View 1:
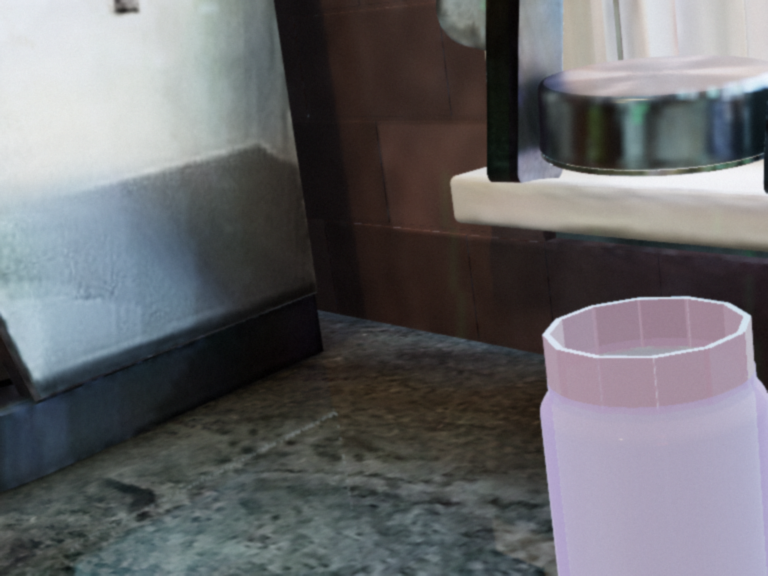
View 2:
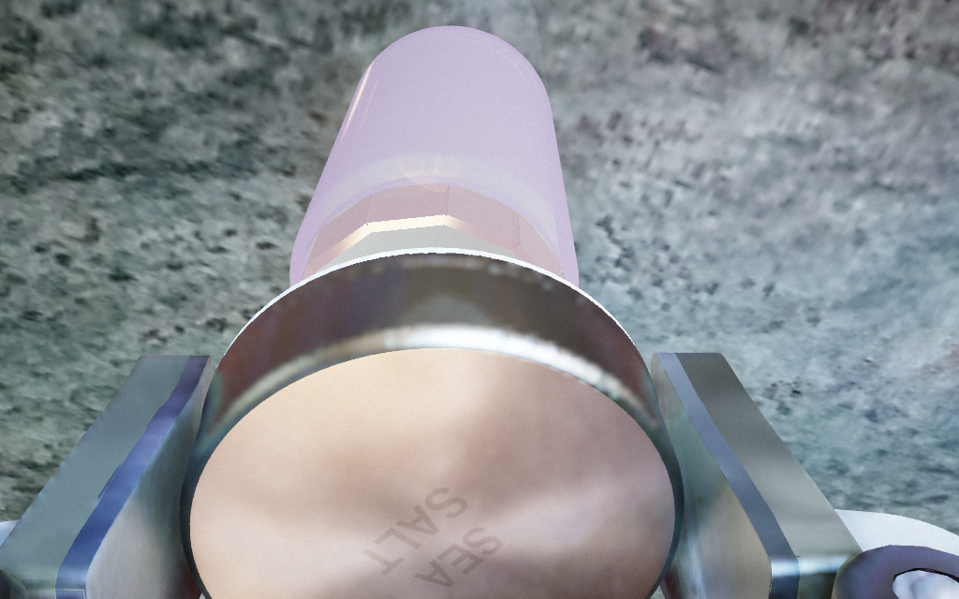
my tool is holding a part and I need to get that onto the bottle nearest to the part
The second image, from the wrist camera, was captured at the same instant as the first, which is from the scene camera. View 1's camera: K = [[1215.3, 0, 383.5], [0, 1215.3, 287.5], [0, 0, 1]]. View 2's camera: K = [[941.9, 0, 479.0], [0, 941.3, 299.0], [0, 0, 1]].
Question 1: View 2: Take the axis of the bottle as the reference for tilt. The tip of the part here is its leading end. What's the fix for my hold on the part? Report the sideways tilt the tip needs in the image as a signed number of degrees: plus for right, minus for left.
4°
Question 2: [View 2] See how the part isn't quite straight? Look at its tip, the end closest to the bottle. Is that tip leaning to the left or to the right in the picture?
Left
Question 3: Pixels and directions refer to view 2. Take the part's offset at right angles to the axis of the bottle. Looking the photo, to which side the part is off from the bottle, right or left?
Right
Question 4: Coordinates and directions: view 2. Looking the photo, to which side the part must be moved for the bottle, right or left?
Left
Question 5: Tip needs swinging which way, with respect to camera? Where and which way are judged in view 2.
Away from the camera.
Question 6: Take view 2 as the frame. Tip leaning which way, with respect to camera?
Toward the camera.
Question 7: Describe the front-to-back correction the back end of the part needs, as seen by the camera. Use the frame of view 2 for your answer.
Leaning toward the camera
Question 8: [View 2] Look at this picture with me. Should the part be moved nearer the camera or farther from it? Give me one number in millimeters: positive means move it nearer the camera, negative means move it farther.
-9.4 mm
